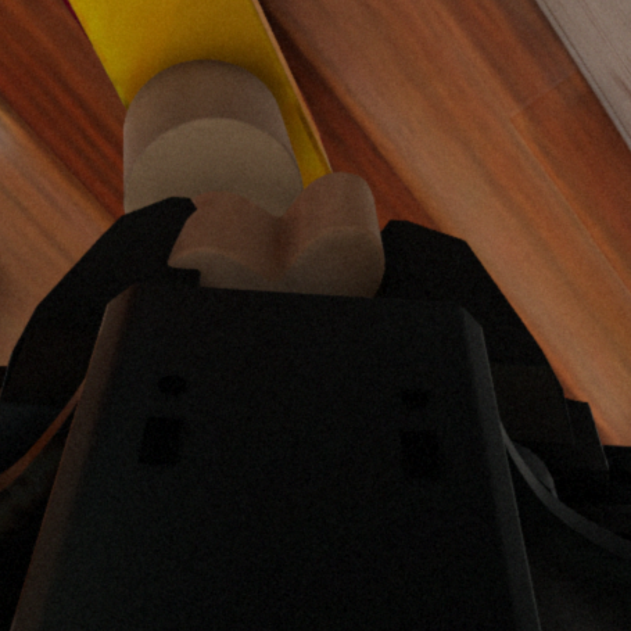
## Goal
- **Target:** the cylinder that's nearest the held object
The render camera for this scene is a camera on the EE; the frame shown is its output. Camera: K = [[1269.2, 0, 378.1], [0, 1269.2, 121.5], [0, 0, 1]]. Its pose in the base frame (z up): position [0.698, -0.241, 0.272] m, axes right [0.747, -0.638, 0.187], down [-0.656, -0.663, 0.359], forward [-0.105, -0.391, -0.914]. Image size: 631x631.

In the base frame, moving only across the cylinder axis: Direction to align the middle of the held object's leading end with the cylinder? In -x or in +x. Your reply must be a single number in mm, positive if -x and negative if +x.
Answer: 8
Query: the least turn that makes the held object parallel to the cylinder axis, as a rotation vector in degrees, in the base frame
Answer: [12, 0, 0]
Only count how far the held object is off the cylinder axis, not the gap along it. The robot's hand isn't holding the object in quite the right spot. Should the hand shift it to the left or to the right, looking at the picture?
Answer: It should shift it to the left.
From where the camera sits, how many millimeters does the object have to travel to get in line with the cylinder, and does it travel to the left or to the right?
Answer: 9 mm, to the left
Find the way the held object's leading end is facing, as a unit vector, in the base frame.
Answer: [0.00, -0.21, -0.98]
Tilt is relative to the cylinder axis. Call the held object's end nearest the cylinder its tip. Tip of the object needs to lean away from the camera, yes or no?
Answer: No
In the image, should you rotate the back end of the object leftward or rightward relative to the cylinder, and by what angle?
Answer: Rightward, 6°
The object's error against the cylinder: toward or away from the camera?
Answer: Toward
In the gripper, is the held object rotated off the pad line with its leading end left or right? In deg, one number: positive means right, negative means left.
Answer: 0
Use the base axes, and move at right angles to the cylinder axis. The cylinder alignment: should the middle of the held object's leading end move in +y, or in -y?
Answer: +y
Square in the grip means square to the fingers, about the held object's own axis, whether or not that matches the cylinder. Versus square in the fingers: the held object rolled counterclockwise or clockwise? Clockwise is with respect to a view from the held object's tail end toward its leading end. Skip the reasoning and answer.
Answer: counterclockwise
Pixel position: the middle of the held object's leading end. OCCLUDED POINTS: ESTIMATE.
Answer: (290, 272)
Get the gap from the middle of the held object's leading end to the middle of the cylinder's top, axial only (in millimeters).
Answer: 31 mm
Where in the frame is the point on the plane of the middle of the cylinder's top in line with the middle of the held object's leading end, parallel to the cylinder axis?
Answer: (266, 182)
